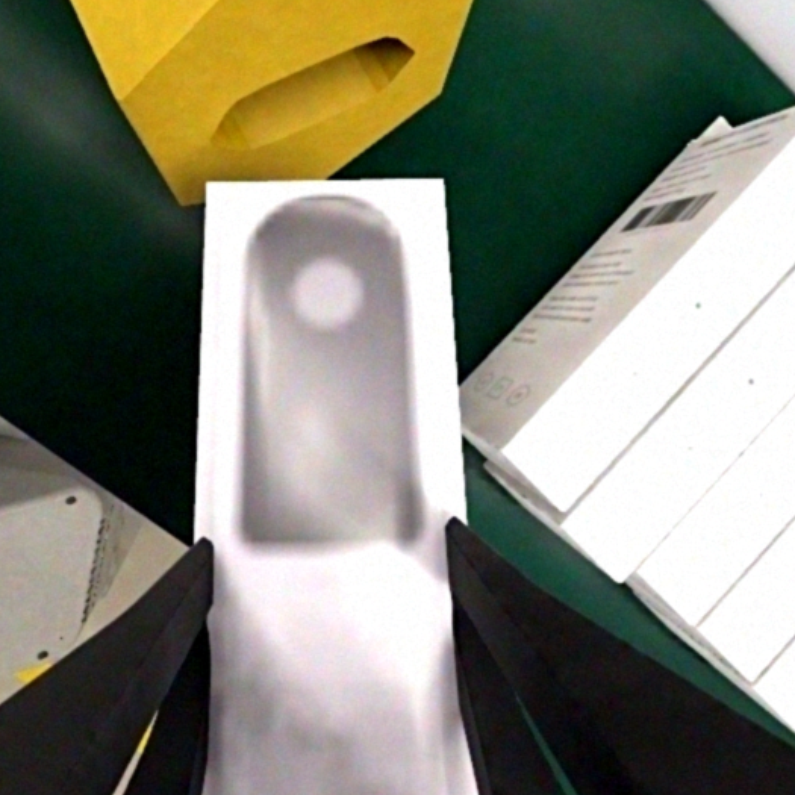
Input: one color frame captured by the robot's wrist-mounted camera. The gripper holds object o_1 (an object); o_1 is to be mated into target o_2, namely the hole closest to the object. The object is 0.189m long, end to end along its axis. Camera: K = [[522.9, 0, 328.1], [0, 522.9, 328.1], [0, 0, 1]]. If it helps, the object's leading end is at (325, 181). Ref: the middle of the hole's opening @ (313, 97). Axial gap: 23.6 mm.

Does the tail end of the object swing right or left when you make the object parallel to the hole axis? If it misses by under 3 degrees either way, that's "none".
right

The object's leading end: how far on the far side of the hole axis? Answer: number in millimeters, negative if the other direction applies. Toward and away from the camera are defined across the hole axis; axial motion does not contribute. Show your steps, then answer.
Leading end at (325, 181), hole at (313, 97)
Gap along the axis ≈ 23.6 mm
Pushed straight in, it lands at (281, 98)
Its miss has a component of 16.2 px closer to the camera
Scale that way ≈ 2.4 px/mm
Offset = 16.2 / 2.4 = 6.8 mm
Answer: -6.8

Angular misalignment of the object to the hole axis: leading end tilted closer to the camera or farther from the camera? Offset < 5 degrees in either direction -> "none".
farther

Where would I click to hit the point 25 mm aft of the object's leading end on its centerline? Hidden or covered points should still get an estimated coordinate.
(326, 286)

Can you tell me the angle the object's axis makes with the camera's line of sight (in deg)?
62

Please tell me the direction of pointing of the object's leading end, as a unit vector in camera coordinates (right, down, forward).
[-0.02, -0.98, 0.21]

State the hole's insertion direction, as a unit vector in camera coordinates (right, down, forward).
[-0.44, -0.88, 0.17]

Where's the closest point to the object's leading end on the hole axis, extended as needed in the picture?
(356, 176)
